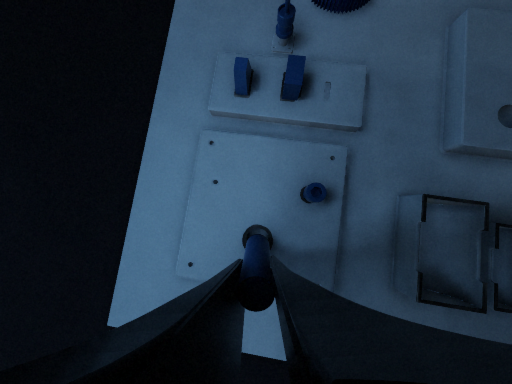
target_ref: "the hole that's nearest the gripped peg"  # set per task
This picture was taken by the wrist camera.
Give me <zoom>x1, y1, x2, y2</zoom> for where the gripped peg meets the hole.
<zoom>180, 210, 300, 330</zoom>
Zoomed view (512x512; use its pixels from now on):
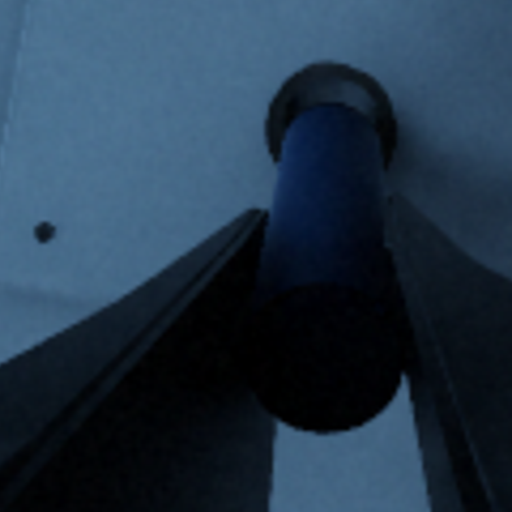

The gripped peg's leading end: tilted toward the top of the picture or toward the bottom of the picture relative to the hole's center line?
Up

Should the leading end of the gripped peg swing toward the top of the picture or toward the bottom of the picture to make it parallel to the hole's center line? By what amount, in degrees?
Down, 12.0 deg

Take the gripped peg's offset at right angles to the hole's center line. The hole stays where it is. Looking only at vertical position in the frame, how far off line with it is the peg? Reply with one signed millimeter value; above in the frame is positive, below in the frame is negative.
-2 mm

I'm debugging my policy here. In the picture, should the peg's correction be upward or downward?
Upward

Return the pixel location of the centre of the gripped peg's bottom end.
[331, 147]

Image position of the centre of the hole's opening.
[331, 130]

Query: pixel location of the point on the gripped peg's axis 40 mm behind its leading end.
[325, 303]

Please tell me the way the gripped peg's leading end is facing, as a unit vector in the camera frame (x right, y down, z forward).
[0.03, -0.11, 0.99]

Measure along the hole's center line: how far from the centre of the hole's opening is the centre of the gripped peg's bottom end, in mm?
Hard to tell when looking along the axis: probably 0 to 9 mm. A side view would help.

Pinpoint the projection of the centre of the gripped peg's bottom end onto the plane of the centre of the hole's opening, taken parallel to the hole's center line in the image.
[332, 144]

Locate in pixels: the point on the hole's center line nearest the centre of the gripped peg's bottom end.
[331, 132]
